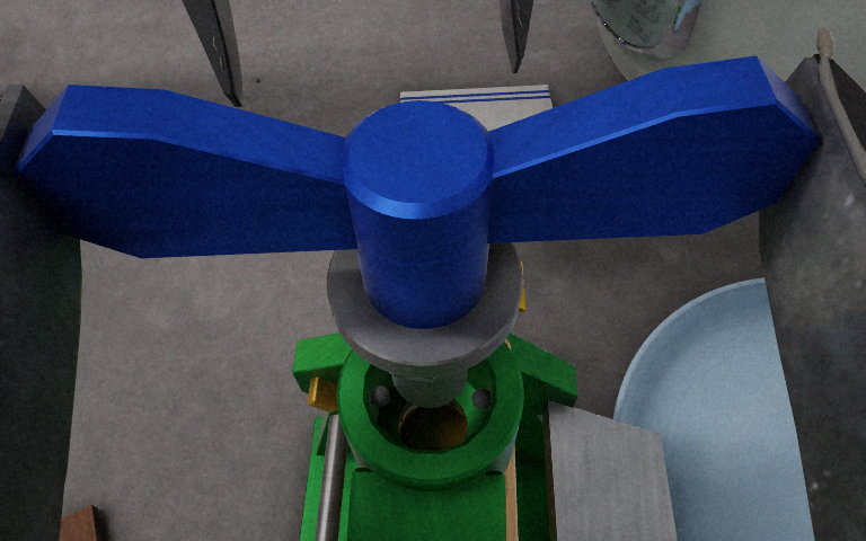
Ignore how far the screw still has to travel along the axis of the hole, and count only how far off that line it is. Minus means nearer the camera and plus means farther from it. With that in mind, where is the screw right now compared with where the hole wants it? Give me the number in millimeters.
+2.0 mm
